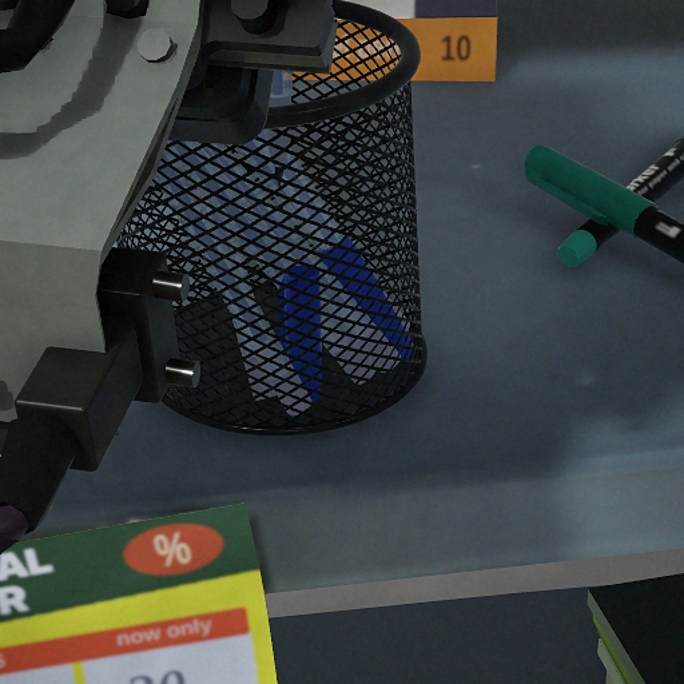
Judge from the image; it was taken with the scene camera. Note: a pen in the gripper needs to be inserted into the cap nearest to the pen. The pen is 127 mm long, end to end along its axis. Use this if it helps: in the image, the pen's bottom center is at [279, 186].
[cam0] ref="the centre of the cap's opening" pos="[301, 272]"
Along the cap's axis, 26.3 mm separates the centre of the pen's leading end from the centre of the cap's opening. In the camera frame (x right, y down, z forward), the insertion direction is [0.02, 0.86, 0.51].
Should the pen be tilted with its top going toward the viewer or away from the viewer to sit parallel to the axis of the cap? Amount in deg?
toward, 1.6°
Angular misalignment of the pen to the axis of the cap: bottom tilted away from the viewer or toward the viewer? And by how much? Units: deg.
toward, 1.6°
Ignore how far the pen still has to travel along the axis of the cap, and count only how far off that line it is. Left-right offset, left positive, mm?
4.8 mm
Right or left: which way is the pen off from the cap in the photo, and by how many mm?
Left, 4.8 mm
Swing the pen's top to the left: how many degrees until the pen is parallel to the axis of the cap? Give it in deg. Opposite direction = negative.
1.0
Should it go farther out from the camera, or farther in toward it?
Farther out from the camera, 2.5 mm.
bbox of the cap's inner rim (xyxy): [287, 265, 315, 279]
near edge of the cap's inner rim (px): [302, 279]
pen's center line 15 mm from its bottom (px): [278, 131]
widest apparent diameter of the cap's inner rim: 28 px
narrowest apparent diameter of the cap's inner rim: 13 px
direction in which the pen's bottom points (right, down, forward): [0.00, 0.87, 0.49]
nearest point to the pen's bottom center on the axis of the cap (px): [298, 181]
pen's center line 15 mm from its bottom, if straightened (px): [277, 131]
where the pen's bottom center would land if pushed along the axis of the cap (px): [283, 277]
